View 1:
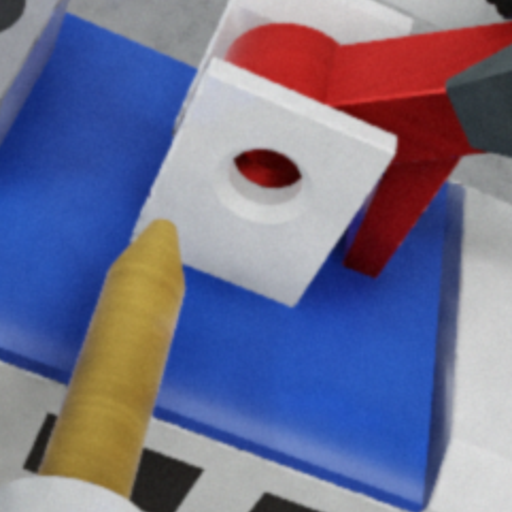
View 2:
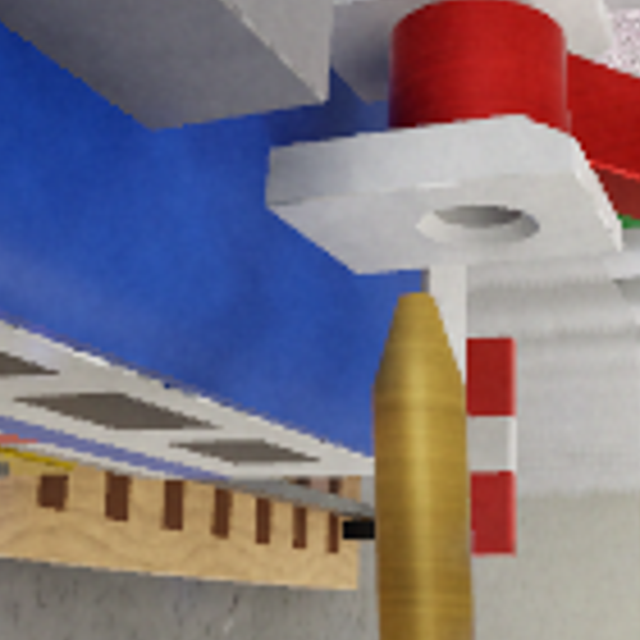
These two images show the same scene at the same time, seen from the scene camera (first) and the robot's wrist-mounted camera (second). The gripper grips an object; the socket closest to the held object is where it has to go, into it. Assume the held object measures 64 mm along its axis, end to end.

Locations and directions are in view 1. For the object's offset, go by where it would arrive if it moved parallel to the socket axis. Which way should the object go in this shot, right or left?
It should go right.

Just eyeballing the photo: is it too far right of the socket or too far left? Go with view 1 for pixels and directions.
It's too far left.

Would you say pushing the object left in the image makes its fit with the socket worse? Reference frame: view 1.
Yes

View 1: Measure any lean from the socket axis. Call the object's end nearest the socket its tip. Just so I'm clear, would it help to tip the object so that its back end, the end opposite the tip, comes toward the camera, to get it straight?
No

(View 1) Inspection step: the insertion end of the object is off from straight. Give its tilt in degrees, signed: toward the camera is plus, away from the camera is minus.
-3°

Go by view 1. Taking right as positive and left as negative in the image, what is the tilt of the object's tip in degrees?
-2°

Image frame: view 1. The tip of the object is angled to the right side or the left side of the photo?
It is angled to the left side.

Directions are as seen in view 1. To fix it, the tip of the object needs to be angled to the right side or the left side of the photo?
It needs to be angled to the right side.
